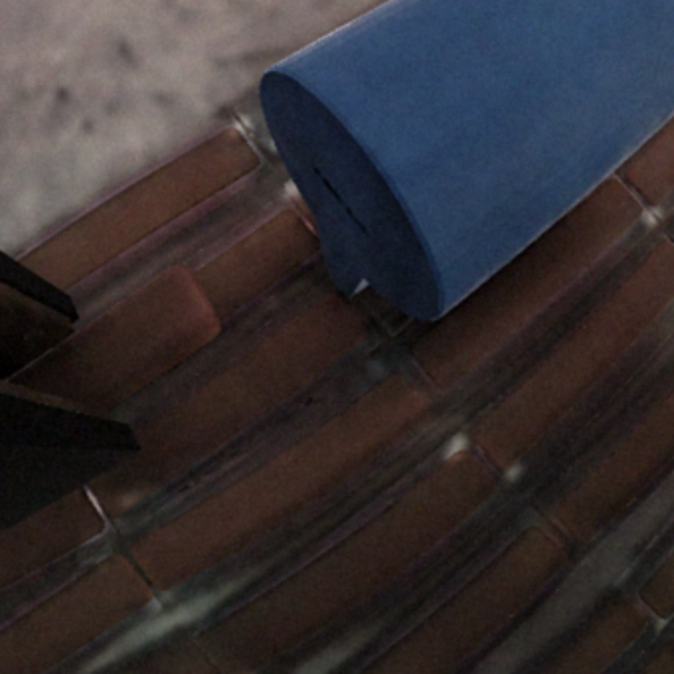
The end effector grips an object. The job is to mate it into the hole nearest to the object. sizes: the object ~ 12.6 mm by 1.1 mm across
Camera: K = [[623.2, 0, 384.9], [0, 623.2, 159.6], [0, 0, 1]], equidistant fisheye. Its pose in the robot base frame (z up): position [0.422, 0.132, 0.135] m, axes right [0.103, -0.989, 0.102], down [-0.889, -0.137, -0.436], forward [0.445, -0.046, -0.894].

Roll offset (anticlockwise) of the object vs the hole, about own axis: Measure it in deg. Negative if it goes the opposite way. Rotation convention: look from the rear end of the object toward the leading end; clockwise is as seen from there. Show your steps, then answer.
Across its leading end, its midline runs from (185, 258) to (223, 327)
Matched to the hole, that would run from (182, 255) to (226, 329)
So it's rolled about 12° anticlockwise
=> 12

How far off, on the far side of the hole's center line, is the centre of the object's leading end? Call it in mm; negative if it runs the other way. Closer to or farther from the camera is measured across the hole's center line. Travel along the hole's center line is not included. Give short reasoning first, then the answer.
Leading end at (203, 292), hole at (341, 201)
Gap along the axis ≈ 22.8 mm
Pushed straight in, it lands at (343, 197)
Its miss has a component of 3.7 px nearer to the camera
Scale that way ≈ 1.85 px/mm
Offset = 3.7 / 1.85 = 2.0 mm
=> -2.0

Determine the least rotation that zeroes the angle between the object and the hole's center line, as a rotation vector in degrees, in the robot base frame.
[6, 6, 3]

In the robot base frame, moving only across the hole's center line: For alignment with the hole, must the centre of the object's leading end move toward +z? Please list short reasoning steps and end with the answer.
Move toward the bottom of the picture ≈ 0.3 mm, along [-0.68, -0.67, -0.29]
Move further from the camera ≈ 2.0 mm, along [0.21, 0.20, -0.96]
z: 0.3 × -0.29 + 2.0 × -0.96 = -2.0 mm
=> No

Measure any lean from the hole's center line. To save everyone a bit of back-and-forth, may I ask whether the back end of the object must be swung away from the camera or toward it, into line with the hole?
Toward

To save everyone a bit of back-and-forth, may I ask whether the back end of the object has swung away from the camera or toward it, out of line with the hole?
Away

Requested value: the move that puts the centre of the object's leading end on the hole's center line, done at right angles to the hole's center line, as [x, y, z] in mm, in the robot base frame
[0.2, 0.2, -2.0]

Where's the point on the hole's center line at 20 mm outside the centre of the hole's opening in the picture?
(221, 282)

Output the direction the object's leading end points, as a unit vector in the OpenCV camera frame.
[0.82, -0.55, 0.19]

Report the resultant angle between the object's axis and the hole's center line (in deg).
9°
